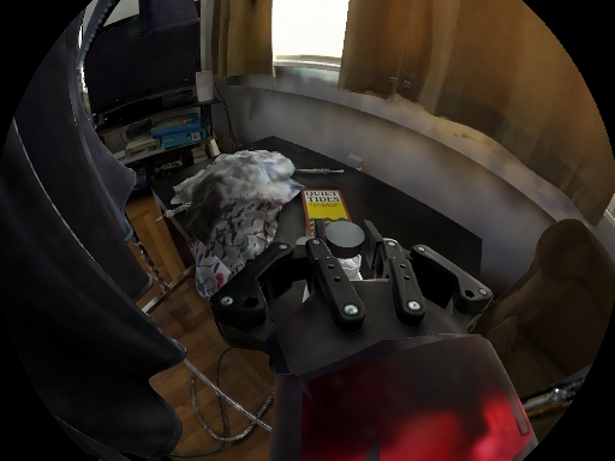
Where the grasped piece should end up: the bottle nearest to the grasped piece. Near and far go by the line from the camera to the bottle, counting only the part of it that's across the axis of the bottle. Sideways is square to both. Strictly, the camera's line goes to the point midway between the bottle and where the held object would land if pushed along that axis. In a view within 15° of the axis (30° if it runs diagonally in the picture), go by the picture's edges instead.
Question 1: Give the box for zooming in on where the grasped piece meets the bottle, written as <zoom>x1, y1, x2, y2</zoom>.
<zoom>250, 190, 380, 320</zoom>
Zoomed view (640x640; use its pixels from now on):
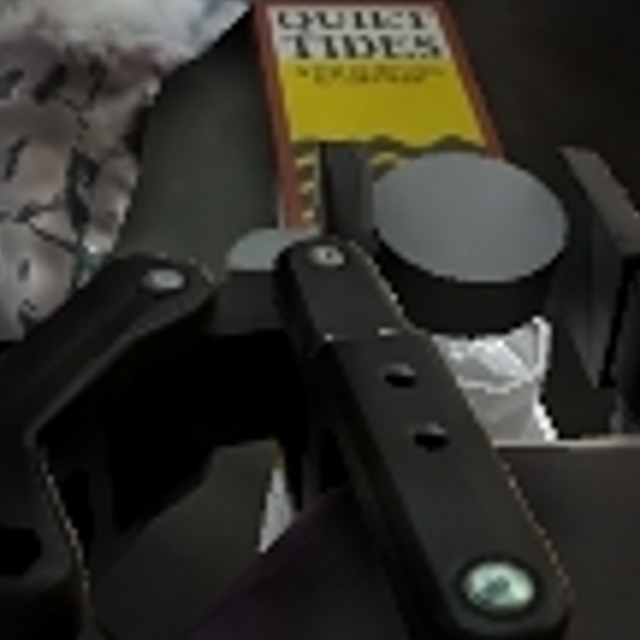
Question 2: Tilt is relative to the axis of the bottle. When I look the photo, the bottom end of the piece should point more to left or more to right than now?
left
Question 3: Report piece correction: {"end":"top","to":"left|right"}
{"end":"top","to":"right"}
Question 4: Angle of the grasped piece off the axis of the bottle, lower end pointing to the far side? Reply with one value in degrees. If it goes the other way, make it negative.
-3
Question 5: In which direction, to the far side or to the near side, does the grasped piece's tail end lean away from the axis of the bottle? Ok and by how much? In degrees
far side, 3°
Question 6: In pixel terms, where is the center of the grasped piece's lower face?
(458, 270)
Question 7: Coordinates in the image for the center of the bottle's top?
(481, 334)
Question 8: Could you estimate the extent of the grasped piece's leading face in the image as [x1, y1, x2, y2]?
[364, 209, 550, 340]
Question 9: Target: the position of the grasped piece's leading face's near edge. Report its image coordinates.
(434, 335)
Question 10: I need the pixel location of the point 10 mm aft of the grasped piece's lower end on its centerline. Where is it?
(467, 223)
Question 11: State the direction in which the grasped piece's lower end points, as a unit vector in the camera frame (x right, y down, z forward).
[-0.03, 0.77, 0.64]
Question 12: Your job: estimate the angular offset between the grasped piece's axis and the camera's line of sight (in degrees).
47°
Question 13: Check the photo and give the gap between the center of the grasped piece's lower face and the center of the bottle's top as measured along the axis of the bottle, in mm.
13.9 mm
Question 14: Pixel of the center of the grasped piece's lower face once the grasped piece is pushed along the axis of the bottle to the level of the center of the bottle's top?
(440, 326)
